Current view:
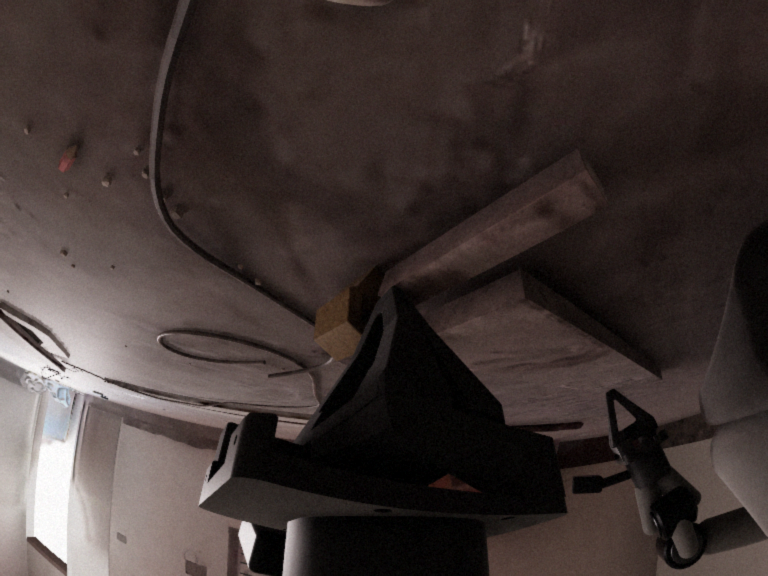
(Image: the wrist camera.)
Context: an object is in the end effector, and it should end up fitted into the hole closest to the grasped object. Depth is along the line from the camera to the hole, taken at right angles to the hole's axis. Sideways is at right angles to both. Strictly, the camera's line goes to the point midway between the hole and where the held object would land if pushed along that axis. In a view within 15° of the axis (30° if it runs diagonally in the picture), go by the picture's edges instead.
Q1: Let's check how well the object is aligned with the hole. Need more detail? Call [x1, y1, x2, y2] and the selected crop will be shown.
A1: [330, 230, 480, 380]
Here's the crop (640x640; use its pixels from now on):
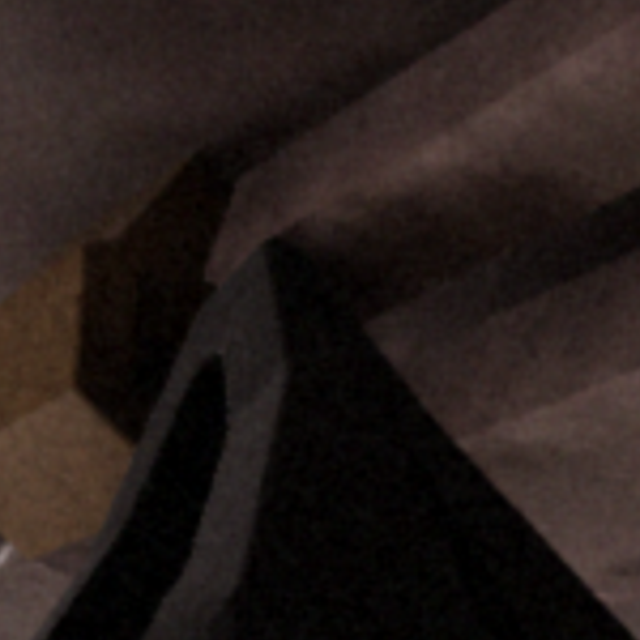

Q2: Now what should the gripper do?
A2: Twist the object 18° anticlockwise, as seen from its tail end. Shift the object 4 mm toward the bottom of the picture and 6 mm nearer to the camera. Then push it straight in.

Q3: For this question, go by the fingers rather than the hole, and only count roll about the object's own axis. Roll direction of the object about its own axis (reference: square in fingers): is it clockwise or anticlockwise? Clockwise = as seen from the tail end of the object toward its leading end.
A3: Clockwise

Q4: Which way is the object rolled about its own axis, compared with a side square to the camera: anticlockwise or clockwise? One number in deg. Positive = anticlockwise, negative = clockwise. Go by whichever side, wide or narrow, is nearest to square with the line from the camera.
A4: 32
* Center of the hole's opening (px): [193, 350]
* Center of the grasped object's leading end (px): [272, 264]
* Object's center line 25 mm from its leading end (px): [421, 179]
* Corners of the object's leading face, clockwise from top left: [238, 176], [338, 252], [307, 354], [200, 277]
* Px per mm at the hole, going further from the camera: 6.3
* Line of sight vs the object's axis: 46°
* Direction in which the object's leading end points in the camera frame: [-0.60, 0.36, 0.71]
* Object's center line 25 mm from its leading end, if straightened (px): [420, 180]
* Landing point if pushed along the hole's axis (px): [206, 302]
